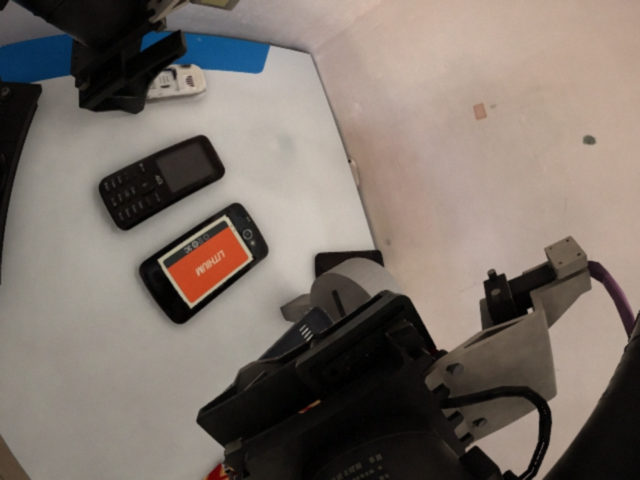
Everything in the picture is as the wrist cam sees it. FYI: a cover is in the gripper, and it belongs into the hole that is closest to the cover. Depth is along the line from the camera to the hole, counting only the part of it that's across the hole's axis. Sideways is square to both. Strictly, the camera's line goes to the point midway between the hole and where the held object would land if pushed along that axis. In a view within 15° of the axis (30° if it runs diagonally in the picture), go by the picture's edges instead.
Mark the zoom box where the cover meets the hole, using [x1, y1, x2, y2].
[280, 270, 390, 380]
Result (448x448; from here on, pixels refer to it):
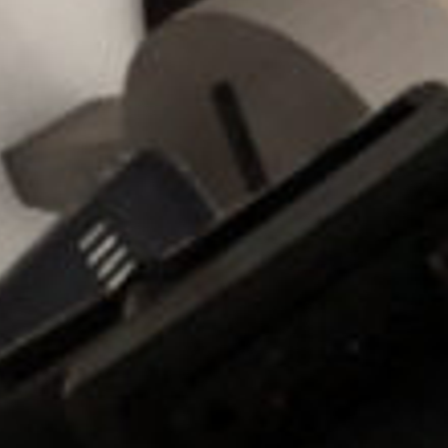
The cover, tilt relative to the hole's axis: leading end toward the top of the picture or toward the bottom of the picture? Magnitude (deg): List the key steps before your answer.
Leading end at [220, 226]
10 mm back along its center line: [192, 259]
If it were straight, that would be at [187, 251]
The difference has a component of 8.8 px toward the bottom of the picture
At about 5.01 px/mm, that's 8.8 / 5.01 = 1.8 mm
Its tail end leans asin(1.8 / 10) = 10° that way, so its leading end points toward the top of the picture
=> 10° up
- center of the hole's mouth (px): [261, 196]
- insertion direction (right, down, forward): [0.69, -0.32, 0.65]
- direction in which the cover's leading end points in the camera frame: [0.59, -0.48, 0.65]
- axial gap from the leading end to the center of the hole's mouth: 14.2 mm
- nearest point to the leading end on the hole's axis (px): [217, 230]
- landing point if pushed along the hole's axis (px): [265, 192]
